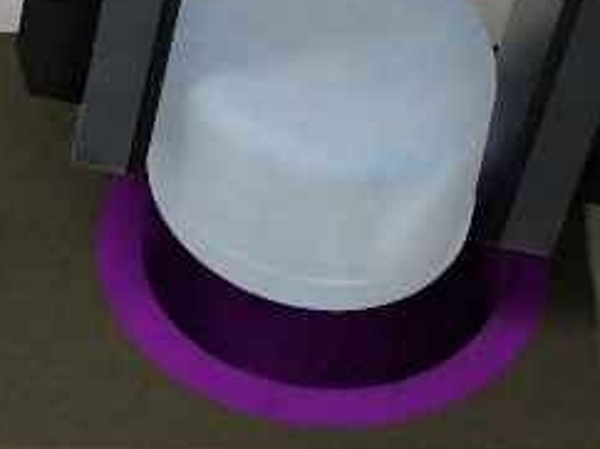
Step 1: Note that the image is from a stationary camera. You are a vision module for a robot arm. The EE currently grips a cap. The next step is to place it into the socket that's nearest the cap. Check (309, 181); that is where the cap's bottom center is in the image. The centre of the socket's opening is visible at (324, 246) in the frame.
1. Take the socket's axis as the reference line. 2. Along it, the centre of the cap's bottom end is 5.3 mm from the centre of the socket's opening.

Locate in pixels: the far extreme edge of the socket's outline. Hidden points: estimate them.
(337, 112)
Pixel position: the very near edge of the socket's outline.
(309, 391)
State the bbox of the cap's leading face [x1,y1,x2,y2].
[145, 58, 470, 312]
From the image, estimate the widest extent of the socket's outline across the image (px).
365
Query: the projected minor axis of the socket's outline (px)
272
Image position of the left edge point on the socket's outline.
(142, 228)
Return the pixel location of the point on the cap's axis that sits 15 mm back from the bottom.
(341, 78)
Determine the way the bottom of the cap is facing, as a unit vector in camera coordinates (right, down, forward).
[-0.20, 0.64, 0.74]
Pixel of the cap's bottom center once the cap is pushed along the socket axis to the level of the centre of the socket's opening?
(306, 216)
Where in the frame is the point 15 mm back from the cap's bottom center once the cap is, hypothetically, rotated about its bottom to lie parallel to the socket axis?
(319, 75)
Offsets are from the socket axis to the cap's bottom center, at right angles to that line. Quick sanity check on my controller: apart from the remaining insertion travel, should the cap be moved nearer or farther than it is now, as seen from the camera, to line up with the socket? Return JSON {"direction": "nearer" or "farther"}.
{"direction": "nearer"}
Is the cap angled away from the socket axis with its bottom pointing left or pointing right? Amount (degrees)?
8° left
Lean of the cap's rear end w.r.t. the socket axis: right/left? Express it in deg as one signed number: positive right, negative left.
8
